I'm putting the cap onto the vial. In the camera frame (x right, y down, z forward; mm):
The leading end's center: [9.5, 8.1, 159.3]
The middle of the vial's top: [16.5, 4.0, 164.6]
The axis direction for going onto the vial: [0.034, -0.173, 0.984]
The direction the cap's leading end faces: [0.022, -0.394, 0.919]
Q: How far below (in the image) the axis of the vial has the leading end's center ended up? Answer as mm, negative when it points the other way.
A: 3.1
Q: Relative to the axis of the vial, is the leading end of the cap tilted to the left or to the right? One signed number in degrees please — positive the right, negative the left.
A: -1
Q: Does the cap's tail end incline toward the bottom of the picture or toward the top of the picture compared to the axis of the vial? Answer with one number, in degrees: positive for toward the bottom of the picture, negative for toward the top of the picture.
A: 13
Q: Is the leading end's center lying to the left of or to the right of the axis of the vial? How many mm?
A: 6.8 mm left
